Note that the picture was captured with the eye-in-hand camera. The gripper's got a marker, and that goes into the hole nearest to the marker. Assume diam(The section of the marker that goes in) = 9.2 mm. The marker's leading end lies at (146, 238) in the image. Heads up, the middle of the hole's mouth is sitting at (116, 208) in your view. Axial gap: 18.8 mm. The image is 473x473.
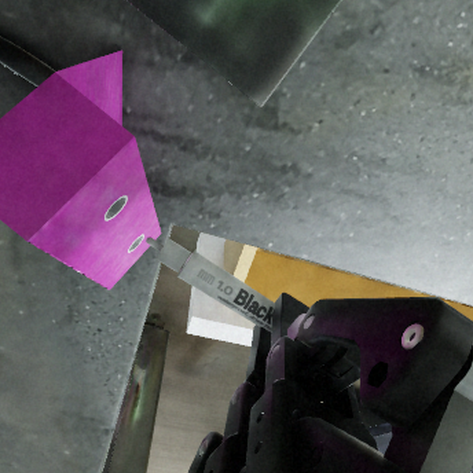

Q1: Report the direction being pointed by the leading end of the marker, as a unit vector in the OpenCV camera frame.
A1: [-0.82, -0.55, -0.19]
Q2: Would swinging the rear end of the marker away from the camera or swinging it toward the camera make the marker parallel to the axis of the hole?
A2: toward
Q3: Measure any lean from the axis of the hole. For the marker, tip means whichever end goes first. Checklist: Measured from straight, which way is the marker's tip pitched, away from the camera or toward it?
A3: The tip is pitched 9° toward the camera.
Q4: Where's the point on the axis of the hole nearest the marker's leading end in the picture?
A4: (152, 237)
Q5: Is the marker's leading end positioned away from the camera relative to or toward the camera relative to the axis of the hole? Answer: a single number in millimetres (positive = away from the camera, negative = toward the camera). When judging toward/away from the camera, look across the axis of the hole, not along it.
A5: -7.7
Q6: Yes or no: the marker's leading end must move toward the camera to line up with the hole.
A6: no
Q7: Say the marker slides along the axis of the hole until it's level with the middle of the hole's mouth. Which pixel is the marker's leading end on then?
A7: (107, 207)
